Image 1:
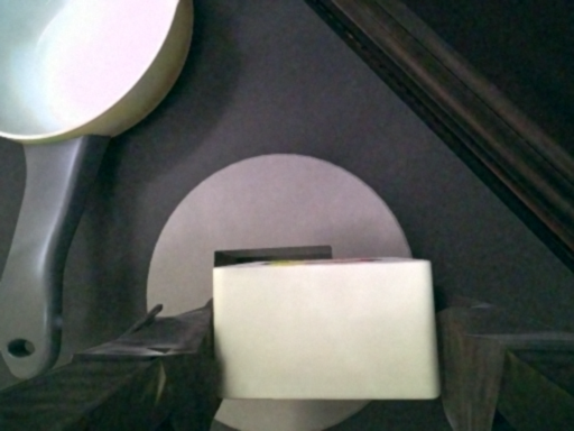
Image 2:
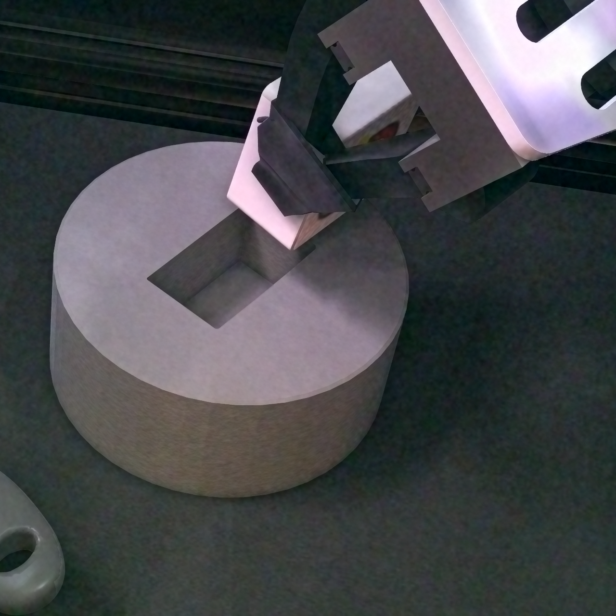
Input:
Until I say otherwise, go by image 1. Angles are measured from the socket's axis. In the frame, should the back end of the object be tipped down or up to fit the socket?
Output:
up
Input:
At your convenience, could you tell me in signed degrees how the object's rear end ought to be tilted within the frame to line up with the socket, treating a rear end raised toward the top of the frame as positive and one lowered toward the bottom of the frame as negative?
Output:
+7°
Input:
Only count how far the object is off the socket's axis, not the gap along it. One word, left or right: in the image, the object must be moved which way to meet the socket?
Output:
left
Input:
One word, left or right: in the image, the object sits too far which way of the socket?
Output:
right
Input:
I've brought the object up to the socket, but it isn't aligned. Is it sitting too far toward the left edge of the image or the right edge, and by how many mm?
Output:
The right edge, 18.2 mm
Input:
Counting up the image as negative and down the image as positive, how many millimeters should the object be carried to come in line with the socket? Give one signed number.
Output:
-4.5 mm
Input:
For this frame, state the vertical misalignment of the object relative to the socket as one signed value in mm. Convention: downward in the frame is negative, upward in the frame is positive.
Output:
-4.5 mm
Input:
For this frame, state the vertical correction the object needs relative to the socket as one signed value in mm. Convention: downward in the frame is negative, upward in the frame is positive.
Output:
+4.5 mm
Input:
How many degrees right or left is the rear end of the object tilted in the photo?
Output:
5° right.
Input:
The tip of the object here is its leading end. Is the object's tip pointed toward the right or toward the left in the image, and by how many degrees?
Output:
Toward the left, 5°
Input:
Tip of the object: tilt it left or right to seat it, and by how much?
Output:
Right by 5°
